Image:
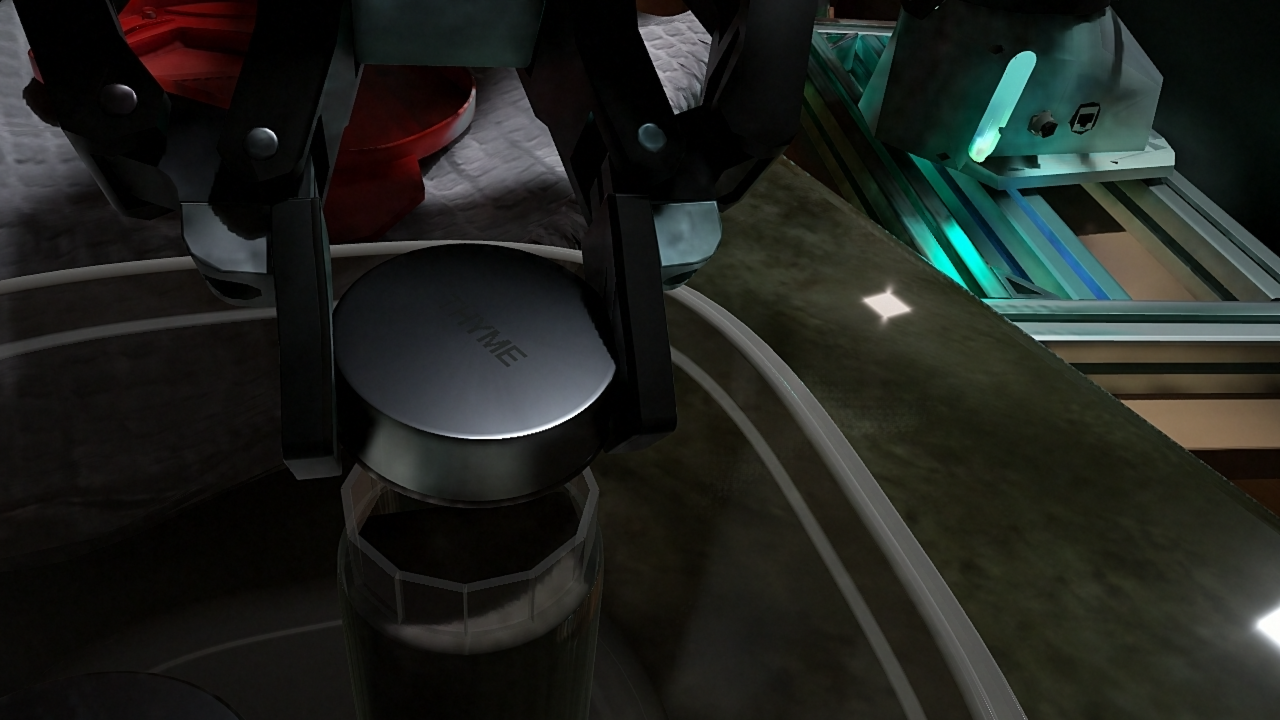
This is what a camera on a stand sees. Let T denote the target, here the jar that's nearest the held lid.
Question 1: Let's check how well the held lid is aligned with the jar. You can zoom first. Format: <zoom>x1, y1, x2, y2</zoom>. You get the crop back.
<zoom>190, 150, 760, 720</zoom>
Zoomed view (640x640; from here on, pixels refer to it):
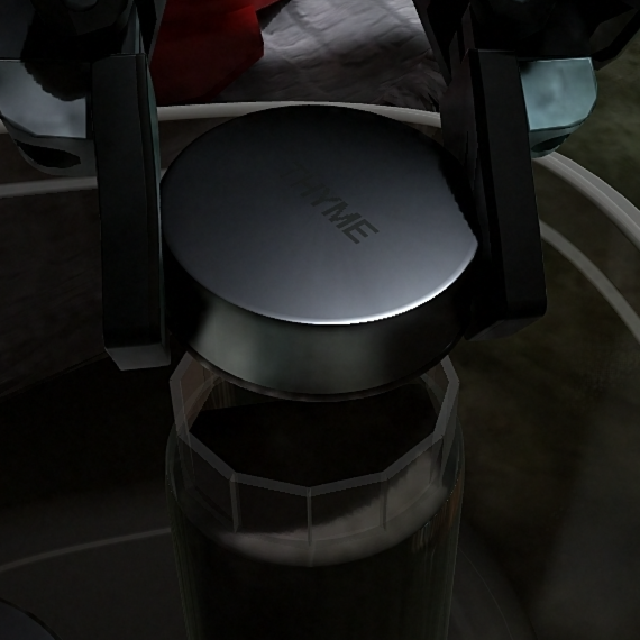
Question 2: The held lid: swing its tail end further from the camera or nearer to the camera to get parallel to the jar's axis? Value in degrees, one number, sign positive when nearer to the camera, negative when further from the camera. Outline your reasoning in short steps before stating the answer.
Leading end at (320, 275)
10 mm back along its center line: (323, 225)
If it were straight, that would be at (319, 219)
The difference has a component of 5.2 px nearer to the camera
At about 4.48 px/mm, that's 5.2 / 4.48 = 1.2 mm
Its tail end leans asin(1.2 / 10) = 7° that way, so its leading end points further from the camera
Answer: -7
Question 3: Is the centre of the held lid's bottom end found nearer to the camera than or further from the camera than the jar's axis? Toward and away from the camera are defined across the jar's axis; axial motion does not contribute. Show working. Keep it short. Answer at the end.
Leading end at (320, 275), jar at (317, 380)
Gap along the axis ≈ 4.4 mm
Pushed straight on, it lands at (320, 298)
Its miss has a component of 81.6 px further from the camera
Scale that way ≈ 5.0 px/mm
Offset = 81.6 / 5.0 = 16.3 mm
Answer: Further
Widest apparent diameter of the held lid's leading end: 320 px
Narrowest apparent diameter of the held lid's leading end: 232 px
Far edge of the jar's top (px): (315, 287)
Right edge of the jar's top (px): (458, 375)
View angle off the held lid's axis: 43 degrees
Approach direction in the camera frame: [-0.09, 0.79, 0.61]
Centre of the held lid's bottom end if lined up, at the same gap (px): (316, 357)
